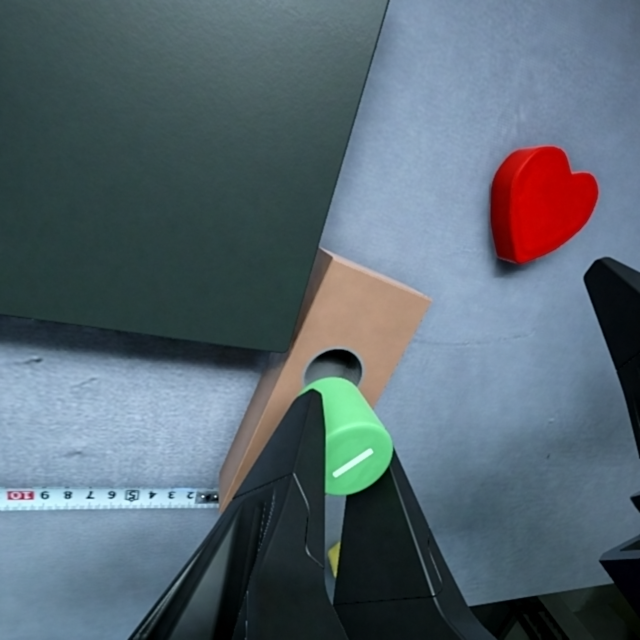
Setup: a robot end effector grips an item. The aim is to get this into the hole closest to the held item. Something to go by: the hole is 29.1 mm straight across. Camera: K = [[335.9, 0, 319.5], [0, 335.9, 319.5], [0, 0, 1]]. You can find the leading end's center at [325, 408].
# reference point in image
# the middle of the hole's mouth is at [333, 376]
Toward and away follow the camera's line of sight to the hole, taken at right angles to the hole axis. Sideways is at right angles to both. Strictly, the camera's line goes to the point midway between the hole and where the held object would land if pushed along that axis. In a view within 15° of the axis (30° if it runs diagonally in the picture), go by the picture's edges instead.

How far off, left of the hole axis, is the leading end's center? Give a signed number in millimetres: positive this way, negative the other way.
9.2

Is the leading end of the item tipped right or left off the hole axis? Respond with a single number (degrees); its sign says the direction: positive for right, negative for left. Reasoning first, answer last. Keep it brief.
Leading end at [325, 408]
20 mm back along its center line: [343, 444]
If it were straight, that would be at [342, 444]
The difference has a component of 1.3 px right
At about 3.03 px/mm, that's 1.3 / 3.03 = 0.4 mm
Its tail end leans asin(0.4 / 20) = 1° that way, so its leading end points left
Answer: -1

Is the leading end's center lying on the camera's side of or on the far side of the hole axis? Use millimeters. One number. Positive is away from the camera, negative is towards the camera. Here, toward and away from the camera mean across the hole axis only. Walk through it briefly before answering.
Leading end at [325, 408], hole at [333, 376]
Gap along the axis ≈ 30.3 mm
Pushed straight in, it lands at [308, 368]
Its miss has a component of 18.2 px towards the camera
Scale that way ≈ 1.76 px/mm
Offset = 18.2 / 1.76 = 10.3 mm
Answer: -10.3

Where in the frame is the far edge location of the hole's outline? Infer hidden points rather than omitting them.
[344, 397]

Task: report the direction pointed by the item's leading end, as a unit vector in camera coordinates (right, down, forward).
[-0.28, -0.36, 0.89]

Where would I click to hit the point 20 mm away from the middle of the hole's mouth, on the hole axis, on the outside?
[347, 400]

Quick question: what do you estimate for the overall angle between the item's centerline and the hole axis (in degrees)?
1°
